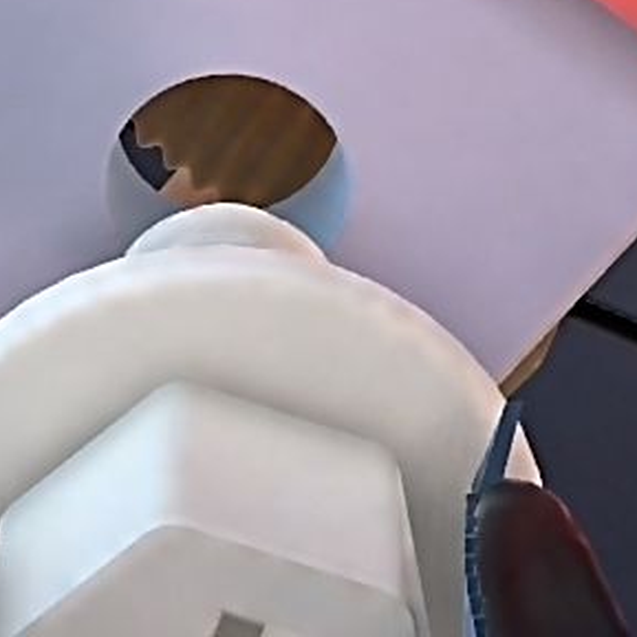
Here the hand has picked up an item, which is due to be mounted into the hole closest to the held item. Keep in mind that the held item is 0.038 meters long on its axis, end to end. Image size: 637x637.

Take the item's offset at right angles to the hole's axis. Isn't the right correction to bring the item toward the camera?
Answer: Yes
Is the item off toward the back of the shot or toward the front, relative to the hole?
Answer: Toward the back
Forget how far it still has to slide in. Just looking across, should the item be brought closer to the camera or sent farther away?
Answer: closer
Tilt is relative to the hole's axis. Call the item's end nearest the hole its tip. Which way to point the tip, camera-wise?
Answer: Toward the camera.
